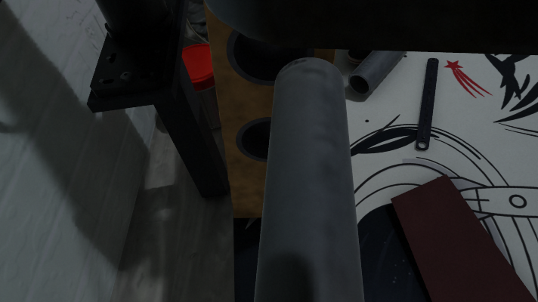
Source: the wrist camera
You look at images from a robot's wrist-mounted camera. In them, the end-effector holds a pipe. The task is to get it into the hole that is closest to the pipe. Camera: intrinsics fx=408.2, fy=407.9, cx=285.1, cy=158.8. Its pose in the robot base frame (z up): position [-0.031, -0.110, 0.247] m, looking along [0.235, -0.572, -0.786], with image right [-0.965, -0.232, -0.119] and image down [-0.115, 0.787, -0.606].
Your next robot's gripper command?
Swing the pipe's rear end 4.2° right and 5.1° away from the camera, pivoting on its leading end. Shift the pipe 14.4 mm left. Then guide it straight in.
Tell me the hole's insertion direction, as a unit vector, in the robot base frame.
[0.27, -0.96, 0.00]
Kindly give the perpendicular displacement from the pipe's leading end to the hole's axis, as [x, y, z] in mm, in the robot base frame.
[13.8, 3.9, 1.4]
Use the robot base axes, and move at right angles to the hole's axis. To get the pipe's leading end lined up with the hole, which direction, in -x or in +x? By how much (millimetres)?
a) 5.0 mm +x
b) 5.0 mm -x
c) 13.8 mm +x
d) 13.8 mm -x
c
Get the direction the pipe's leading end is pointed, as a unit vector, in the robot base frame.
[0.20, -0.97, -0.09]
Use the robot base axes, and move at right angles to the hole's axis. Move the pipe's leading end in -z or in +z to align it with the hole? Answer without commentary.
+z
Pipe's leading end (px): (309, 86)
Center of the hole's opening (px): (270, 52)
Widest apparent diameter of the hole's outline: 74 px
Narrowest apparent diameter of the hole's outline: 61 px
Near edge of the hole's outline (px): (267, 20)
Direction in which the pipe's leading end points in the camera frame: [0.04, -0.73, 0.68]
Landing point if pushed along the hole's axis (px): (305, 51)
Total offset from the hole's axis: 14.4 mm
